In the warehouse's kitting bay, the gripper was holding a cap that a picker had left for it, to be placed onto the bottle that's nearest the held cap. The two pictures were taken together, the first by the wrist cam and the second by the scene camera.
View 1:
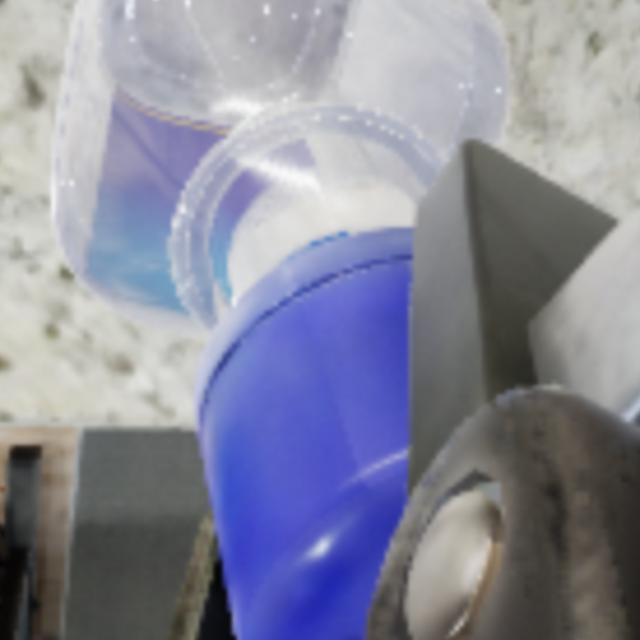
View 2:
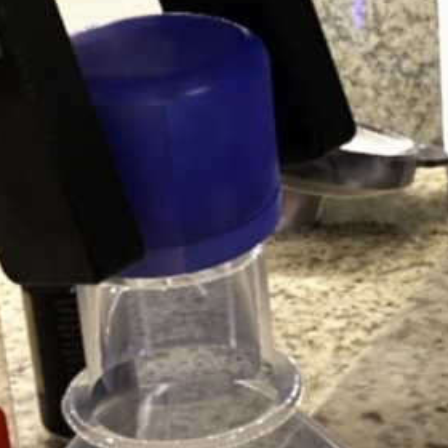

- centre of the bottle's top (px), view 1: [361, 336]
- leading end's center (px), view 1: [373, 372]
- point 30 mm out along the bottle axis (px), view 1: [459, 584]
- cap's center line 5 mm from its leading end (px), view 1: [389, 413]
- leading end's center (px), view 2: [163, 217]
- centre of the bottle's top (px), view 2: [169, 255]
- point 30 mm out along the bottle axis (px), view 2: [144, 27]
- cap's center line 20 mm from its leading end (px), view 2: [145, 72]
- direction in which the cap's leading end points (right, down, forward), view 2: [0.10, 0.89, 0.44]
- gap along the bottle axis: 5.4 mm
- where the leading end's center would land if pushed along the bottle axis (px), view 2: [168, 256]
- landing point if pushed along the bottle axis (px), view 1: [360, 340]
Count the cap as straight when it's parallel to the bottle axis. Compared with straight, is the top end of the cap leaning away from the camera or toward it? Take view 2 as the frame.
Toward
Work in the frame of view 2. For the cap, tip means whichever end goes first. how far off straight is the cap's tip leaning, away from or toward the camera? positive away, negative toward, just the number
+10°
